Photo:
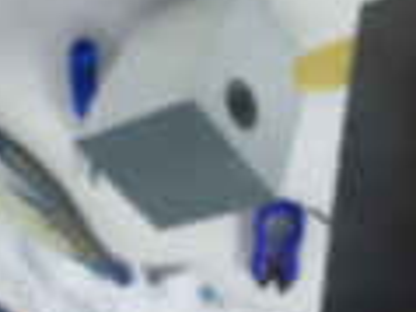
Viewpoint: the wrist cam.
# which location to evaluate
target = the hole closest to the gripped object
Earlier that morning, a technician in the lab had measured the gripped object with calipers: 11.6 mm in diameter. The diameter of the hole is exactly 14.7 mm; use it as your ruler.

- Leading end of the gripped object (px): (297, 77)
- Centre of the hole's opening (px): (242, 104)
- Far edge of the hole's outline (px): (255, 99)
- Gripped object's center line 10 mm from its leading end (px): (329, 67)
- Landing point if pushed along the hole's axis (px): (234, 99)
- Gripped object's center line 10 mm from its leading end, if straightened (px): (331, 66)
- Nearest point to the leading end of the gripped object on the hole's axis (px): (304, 82)
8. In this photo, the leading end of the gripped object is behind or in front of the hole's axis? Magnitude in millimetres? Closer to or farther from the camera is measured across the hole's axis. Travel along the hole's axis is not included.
3.0 mm in front
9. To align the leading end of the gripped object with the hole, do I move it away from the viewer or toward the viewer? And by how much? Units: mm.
3.0 mm away
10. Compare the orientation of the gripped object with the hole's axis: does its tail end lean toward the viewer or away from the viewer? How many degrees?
5.0° toward
